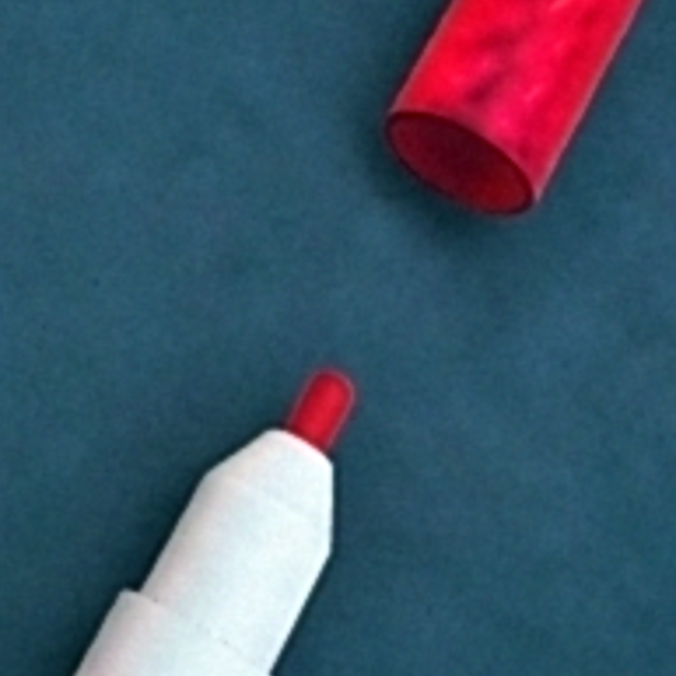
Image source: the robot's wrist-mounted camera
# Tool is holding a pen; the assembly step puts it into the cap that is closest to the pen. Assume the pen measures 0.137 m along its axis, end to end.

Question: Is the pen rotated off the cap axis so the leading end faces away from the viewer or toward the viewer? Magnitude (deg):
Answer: 1° toward
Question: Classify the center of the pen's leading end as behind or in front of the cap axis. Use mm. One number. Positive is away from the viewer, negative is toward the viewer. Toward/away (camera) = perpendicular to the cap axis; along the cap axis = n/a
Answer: -0.4
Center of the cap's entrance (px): (457, 165)
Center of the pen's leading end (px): (338, 376)
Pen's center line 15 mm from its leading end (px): (254, 536)
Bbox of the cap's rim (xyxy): [391, 119, 524, 210]
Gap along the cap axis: 23.0 mm
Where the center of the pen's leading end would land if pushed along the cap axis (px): (455, 162)
